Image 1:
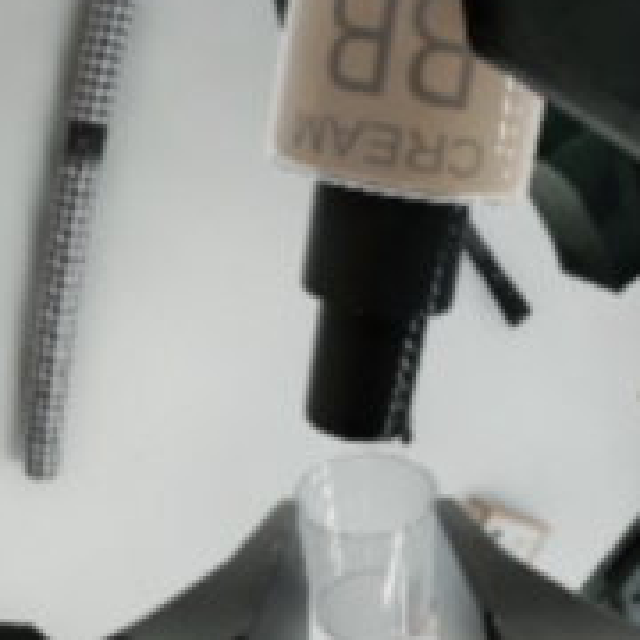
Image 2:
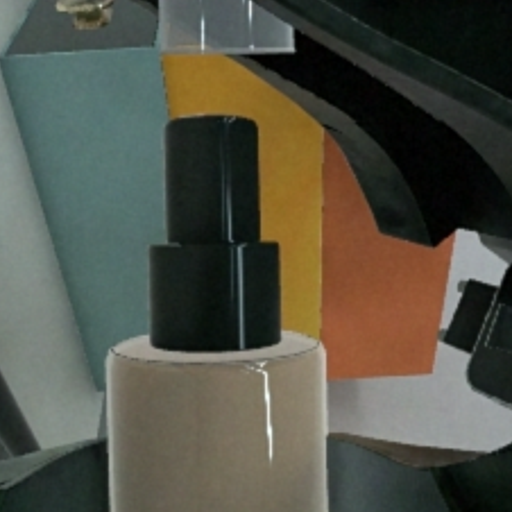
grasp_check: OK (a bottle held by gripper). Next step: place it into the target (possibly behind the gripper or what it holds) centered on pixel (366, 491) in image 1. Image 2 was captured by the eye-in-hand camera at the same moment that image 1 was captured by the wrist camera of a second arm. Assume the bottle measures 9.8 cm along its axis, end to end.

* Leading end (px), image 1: (354, 423)
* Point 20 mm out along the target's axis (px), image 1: (361, 380)
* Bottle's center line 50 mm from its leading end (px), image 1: (409, 94)
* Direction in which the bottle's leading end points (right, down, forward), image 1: [-0.16, 0.95, 0.27]
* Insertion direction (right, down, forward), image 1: [0.02, 0.91, 0.41]
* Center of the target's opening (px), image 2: (227, 52)
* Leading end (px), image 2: (210, 120)
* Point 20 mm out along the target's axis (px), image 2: (229, 173)
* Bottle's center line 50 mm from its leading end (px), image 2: (217, 414)
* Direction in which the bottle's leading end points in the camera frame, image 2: [-0.02, -1.00, -0.04]
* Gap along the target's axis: 11 mm
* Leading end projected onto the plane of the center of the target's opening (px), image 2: (208, 53)
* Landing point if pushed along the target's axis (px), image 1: (357, 481)

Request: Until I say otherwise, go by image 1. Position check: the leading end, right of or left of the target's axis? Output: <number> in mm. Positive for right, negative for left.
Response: -1

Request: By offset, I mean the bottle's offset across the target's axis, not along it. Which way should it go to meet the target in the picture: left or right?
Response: Right

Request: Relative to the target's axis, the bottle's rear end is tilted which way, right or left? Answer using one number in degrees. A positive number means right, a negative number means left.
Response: 11

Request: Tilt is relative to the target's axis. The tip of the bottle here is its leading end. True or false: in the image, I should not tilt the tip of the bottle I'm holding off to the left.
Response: True

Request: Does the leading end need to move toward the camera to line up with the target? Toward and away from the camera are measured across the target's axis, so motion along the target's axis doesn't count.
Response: Yes

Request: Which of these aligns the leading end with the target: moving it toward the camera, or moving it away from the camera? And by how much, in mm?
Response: Toward, 3 mm

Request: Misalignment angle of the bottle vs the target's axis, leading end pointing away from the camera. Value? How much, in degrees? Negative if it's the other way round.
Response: -8

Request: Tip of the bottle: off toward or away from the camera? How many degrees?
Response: Toward, 8°

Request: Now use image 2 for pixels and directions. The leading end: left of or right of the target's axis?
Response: Left
